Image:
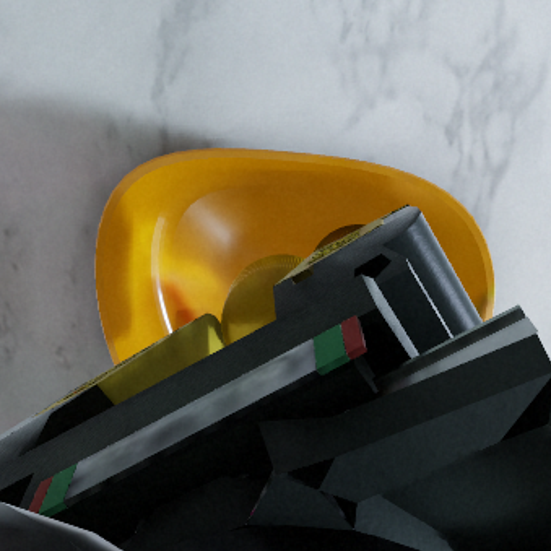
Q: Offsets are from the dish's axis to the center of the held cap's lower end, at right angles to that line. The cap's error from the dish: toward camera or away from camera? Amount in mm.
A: Toward camera, 6.9 mm.

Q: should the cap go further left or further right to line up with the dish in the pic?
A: further right

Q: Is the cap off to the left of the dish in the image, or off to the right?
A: It's off to the left.

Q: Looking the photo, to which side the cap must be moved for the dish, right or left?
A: Right

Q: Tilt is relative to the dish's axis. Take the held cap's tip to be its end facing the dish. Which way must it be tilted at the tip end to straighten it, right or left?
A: left

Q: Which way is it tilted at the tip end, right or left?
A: right
